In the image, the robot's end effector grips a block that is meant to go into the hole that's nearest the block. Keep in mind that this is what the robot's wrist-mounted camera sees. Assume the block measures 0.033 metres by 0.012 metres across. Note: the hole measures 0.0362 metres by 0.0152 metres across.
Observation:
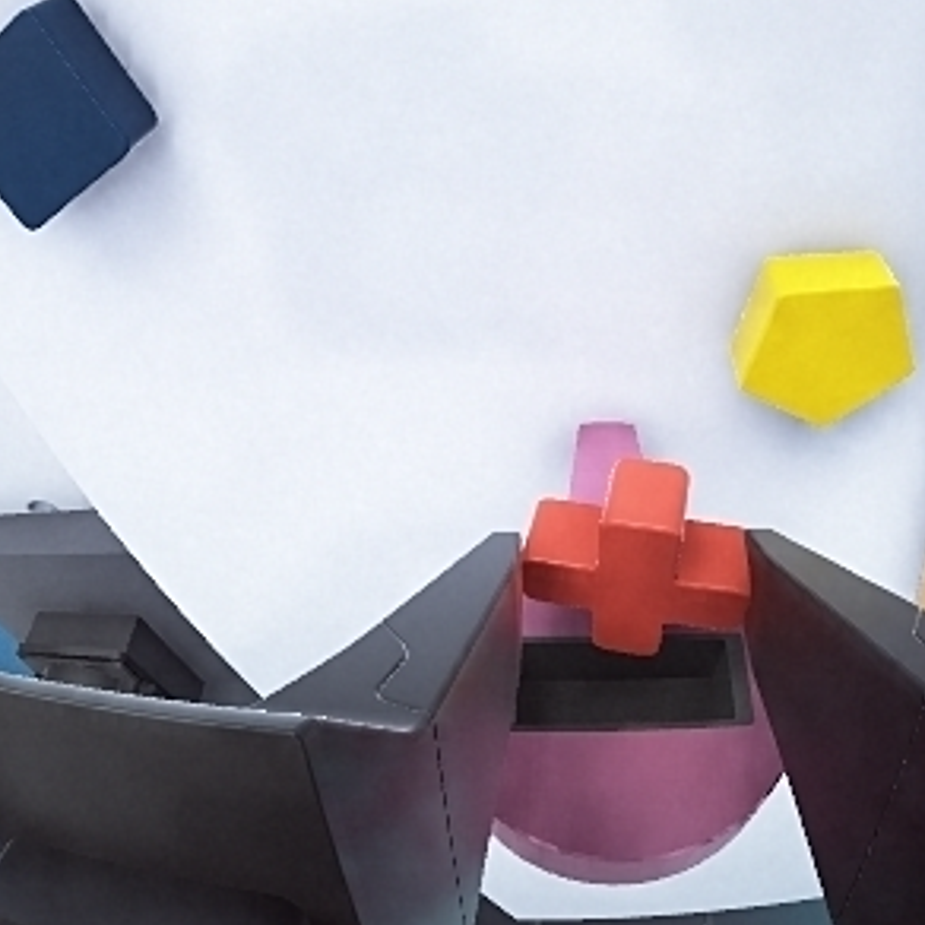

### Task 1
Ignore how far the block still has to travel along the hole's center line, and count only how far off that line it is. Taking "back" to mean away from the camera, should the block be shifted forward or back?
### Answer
forward
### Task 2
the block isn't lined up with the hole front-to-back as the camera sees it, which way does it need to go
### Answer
forward, toward the camera
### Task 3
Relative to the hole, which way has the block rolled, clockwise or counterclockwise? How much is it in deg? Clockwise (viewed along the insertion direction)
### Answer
12° clockwise
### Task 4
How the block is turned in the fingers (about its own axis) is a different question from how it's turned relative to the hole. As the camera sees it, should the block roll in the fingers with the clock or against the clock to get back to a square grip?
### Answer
against the clock
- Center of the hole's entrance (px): [621, 681]
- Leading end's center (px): [629, 622]
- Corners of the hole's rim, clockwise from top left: [511, 642], [725, 638], [736, 719], [508, 724]
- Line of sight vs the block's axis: 31°
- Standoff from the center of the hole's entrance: 4.4 mm
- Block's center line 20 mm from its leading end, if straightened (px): [639, 550]
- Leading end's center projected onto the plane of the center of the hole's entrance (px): [627, 635]
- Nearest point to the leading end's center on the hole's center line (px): [623, 669]
